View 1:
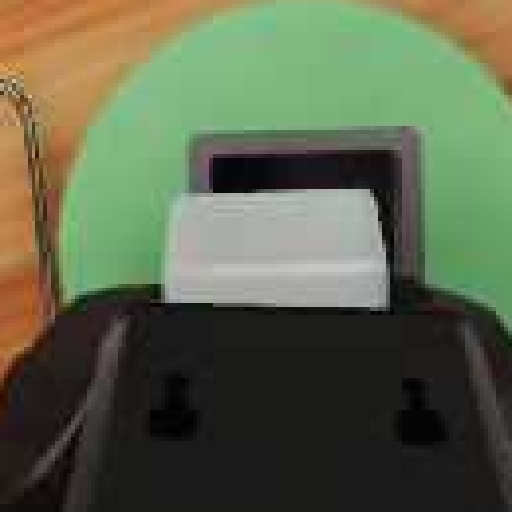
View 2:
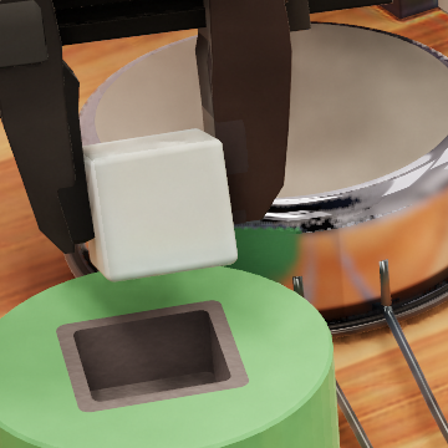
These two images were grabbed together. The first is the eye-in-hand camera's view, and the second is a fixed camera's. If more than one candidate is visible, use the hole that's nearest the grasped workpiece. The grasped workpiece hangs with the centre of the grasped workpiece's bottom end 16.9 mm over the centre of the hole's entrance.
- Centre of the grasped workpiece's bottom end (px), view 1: (275, 279)
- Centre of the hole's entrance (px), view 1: (306, 247)
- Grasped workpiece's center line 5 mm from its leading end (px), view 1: (275, 296)
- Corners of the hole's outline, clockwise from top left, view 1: (207, 153), (401, 148), (405, 340), (213, 344)
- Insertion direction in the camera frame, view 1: [0.03, -0.07, 1.00]
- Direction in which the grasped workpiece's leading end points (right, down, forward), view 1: [0.03, -0.44, 0.90]
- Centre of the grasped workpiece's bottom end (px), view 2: (164, 265)
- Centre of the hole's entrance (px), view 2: (151, 355)
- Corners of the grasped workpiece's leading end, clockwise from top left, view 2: (90, 266), (218, 246), (240, 264), (107, 284)
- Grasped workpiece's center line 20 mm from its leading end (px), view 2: (150, 160)
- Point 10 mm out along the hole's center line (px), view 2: (146, 310)
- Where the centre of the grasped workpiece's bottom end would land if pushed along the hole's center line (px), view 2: (171, 341)
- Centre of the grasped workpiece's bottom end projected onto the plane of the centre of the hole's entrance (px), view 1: (274, 274)
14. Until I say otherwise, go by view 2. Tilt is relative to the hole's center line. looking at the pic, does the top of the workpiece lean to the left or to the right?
left
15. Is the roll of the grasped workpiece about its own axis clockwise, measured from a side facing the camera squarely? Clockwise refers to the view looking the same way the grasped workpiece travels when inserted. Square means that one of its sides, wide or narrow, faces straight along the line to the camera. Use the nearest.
No
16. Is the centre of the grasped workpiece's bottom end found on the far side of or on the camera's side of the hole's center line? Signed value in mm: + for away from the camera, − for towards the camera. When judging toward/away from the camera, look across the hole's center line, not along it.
4.1
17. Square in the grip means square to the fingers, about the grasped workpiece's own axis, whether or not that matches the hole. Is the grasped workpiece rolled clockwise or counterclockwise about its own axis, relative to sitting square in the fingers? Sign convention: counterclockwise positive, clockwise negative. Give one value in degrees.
3.5
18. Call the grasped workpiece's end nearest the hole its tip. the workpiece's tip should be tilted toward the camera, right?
no
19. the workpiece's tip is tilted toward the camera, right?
yes
